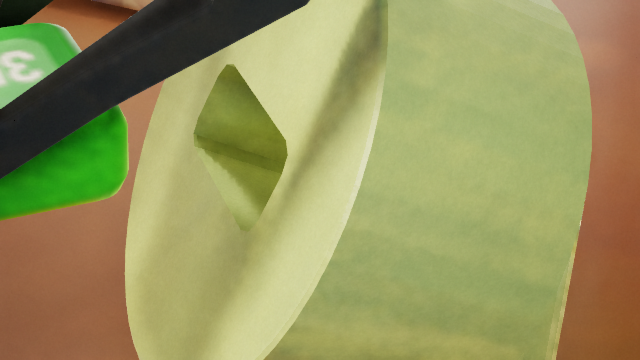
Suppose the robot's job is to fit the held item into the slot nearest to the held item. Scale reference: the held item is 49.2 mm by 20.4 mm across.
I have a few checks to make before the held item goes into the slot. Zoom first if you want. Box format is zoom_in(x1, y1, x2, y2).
zoom_in(20, 0, 360, 340)
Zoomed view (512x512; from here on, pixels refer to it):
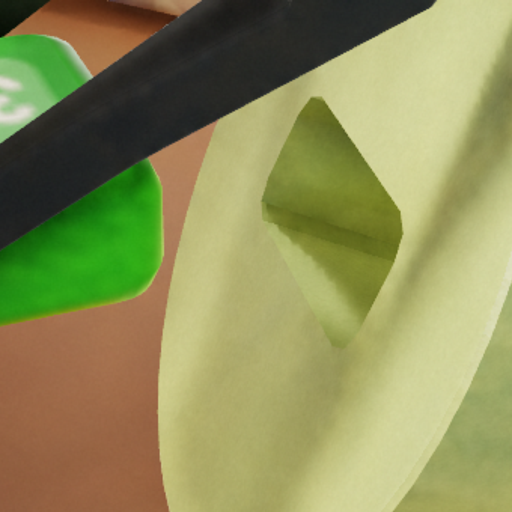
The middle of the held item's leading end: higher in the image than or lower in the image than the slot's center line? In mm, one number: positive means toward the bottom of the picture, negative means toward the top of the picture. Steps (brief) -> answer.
Leading end at x=120, y=153, slot at x=326, y=215
Gap along the axis ≈ 33.4 mm
Pushed straight in, it lands at x=329, y=220
Its miss has a component of 3.8 px toward the bottom of the picture
Scale that way ≈ 6.81 px/mm
Offset = 3.8 / 6.81 = 0.6 mm
Answer: 0.6
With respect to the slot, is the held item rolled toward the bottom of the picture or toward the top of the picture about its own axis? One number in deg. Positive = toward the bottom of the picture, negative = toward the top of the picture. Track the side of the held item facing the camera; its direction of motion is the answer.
3
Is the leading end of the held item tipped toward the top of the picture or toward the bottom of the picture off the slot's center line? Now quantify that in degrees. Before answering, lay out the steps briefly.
Leading end at x=120, y=153
10 mm back along its center line: x=50, y=165
If it were straight, that would be at x=54, y=131
The difference has a component of 33.3 px toward the bottom of the picture
At about 7.3 px/mm, that's 33.3 / 7.3 = 4.6 mm
Its tail end leans asin(4.6 / 10) = 27° that way, so its leading end points toward the top of the picture
Answer: up, 27°
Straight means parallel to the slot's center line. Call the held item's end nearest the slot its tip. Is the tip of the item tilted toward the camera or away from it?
toward
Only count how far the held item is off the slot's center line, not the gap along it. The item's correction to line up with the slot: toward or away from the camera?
Away
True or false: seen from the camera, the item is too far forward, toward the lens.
True
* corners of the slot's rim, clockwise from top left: x=313, y=83, x=411, y=227, x=342, y=364, x=254, y=205
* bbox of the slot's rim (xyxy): [254, 83, 411, 364]
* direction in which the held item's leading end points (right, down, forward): [0.90, -0.19, 0.39]
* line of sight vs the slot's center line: 66°
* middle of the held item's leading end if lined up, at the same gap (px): x=118, y=148
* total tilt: 27°
